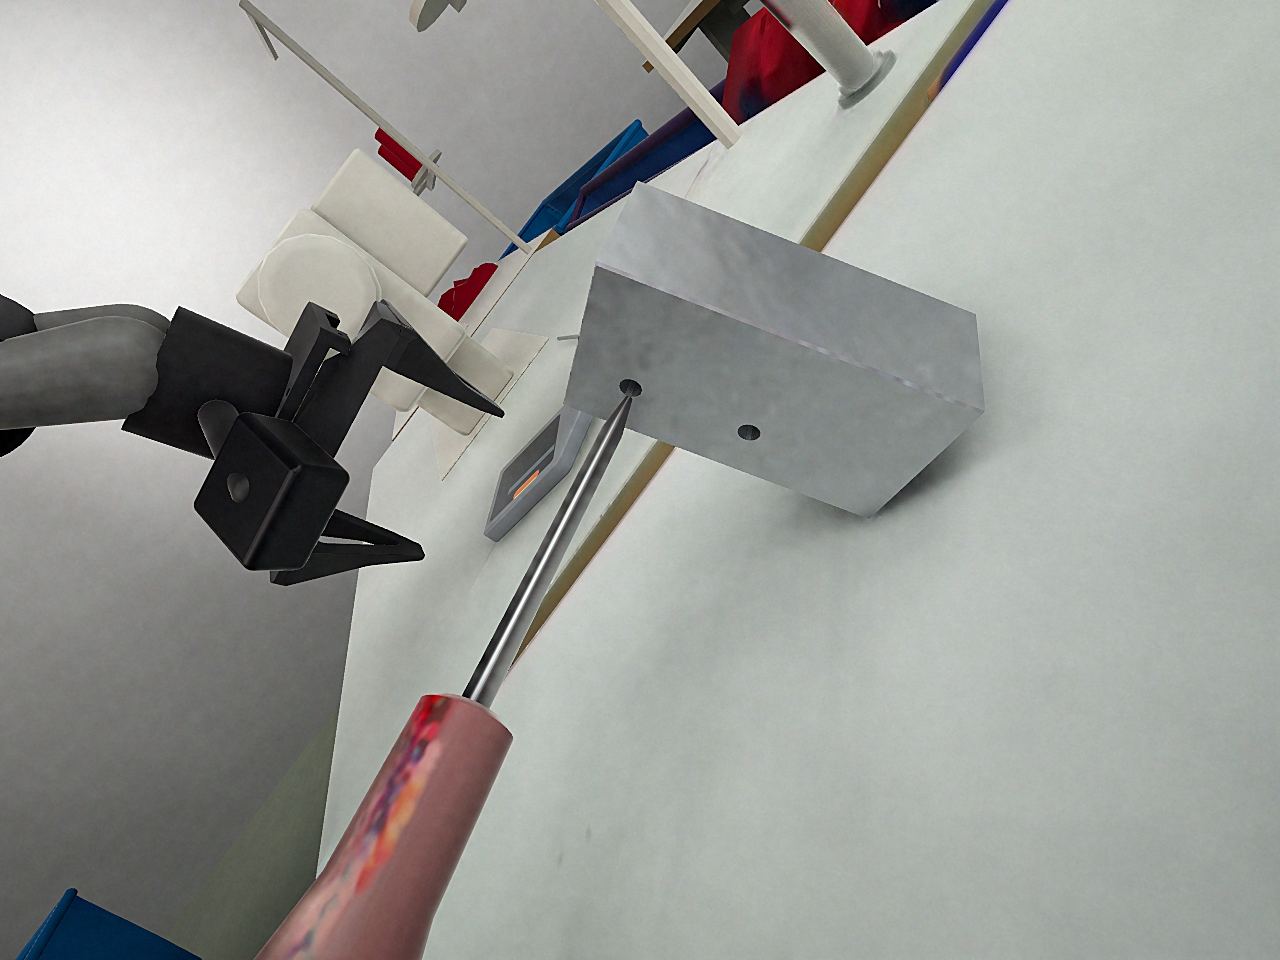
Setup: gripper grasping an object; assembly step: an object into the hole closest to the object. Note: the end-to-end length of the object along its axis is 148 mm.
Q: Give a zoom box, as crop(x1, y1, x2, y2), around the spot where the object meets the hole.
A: crop(540, 360, 700, 520)
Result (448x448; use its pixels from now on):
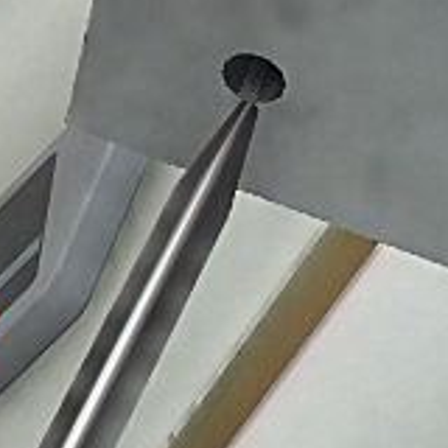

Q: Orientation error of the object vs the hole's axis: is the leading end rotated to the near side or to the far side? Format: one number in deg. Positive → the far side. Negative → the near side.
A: 3

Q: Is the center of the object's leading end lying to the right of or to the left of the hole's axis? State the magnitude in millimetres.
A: 0 mm

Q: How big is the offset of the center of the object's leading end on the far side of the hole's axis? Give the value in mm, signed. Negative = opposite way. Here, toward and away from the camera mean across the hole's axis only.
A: 0

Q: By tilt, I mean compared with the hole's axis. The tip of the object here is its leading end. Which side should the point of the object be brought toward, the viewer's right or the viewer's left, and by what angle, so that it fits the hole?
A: The viewer's left, 4°

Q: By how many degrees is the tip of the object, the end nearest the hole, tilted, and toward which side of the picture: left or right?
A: 4° to the right

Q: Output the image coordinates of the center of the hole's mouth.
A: (253, 78)

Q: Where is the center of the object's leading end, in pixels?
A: (248, 109)

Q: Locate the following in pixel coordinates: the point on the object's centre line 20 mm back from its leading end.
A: (161, 281)

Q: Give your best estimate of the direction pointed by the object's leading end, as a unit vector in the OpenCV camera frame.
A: [0.31, -0.71, 0.63]

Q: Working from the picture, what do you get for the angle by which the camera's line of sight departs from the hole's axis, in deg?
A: 46

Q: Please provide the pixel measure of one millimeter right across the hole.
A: 12.3

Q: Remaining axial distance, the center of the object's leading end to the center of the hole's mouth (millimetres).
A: 3 mm

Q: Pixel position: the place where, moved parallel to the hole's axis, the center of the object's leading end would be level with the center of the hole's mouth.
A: (258, 83)
